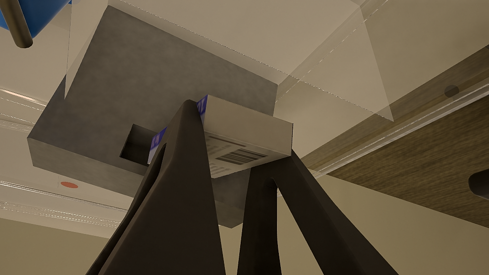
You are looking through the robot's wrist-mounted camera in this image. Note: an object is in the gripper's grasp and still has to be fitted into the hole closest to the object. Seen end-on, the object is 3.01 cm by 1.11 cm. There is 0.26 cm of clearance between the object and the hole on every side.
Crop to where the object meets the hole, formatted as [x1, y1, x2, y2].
[90, 35, 330, 275]
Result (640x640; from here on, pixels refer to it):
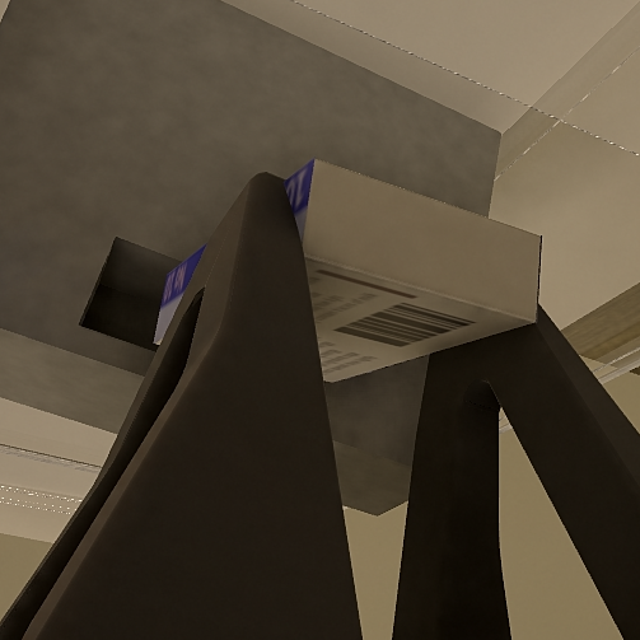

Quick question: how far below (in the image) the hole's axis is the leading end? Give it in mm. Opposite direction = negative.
2.2

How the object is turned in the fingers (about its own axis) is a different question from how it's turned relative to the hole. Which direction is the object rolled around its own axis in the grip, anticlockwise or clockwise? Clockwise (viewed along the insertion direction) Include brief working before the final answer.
Across its leading end, its midline runs from (247, 364) to (258, 297)
Square in the fingers, that would run from (245, 364) to (261, 298)
So it's rolled about 4° anticlockwise
So: anticlockwise

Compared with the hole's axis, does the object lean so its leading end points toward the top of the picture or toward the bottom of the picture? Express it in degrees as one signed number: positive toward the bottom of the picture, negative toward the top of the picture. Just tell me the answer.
-10

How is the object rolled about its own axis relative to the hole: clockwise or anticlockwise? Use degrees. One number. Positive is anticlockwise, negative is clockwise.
10

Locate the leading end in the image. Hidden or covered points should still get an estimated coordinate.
(253, 330)

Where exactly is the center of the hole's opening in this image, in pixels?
(206, 319)

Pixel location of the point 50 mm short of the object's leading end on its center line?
(417, 251)

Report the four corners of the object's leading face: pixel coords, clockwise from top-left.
(167, 274), (341, 319), (333, 383), (153, 344)

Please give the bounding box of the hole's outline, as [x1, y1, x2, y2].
[78, 236, 319, 400]

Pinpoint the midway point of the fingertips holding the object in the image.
(367, 252)

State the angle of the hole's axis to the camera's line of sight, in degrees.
26 deg

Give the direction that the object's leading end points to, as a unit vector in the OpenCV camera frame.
[-0.52, 0.23, 0.82]

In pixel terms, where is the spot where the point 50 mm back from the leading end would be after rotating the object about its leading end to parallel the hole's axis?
(377, 169)

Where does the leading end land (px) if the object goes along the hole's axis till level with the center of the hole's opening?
(247, 338)
